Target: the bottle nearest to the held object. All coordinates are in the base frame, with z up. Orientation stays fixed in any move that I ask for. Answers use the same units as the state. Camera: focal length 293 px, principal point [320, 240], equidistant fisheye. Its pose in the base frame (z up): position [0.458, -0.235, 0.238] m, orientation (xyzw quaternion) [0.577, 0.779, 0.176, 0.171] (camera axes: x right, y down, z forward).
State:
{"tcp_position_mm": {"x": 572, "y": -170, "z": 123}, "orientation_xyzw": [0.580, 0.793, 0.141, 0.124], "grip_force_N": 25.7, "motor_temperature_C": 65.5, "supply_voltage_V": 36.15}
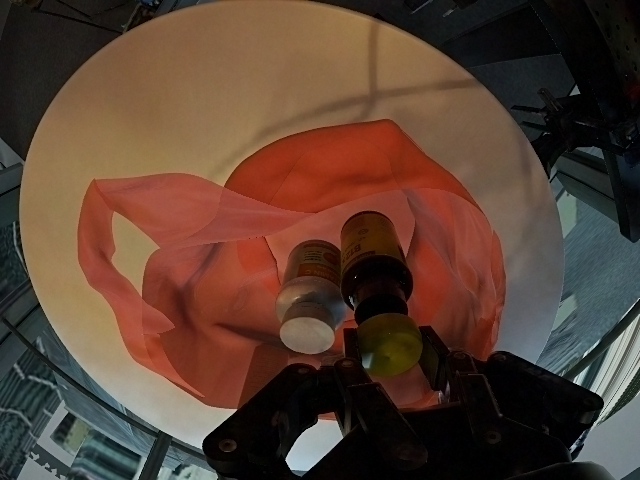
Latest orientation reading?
[0.580, 0.793, 0.141, 0.124]

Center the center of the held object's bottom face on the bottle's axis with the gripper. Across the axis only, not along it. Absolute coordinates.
{"x": 566, "y": -174, "z": 123}
